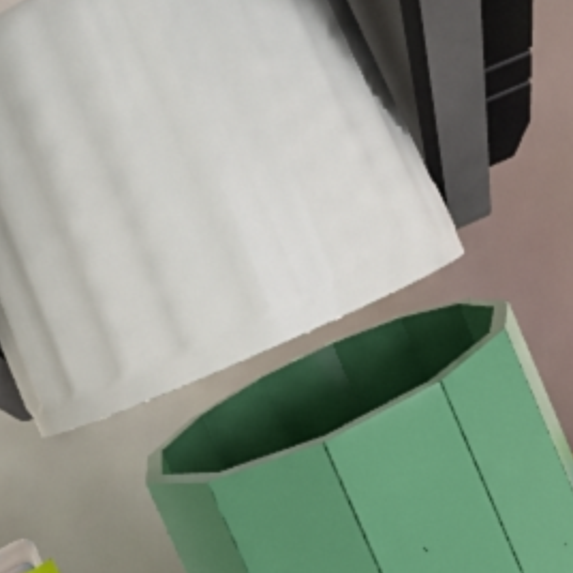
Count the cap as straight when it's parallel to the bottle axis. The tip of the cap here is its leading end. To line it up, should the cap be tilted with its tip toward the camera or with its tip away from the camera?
Tilt it 5° with its tip away from the camera.
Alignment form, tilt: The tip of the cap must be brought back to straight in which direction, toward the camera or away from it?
The tip must be brought back 5° away from the camera.
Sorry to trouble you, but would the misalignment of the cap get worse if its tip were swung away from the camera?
No
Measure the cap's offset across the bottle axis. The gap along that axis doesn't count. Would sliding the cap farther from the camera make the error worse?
Yes
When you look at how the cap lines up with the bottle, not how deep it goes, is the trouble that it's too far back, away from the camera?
Yes
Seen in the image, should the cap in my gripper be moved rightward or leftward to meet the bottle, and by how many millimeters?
Rightward, 4.2 mm
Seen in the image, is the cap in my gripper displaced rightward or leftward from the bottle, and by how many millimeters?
Leftward, 4.2 mm
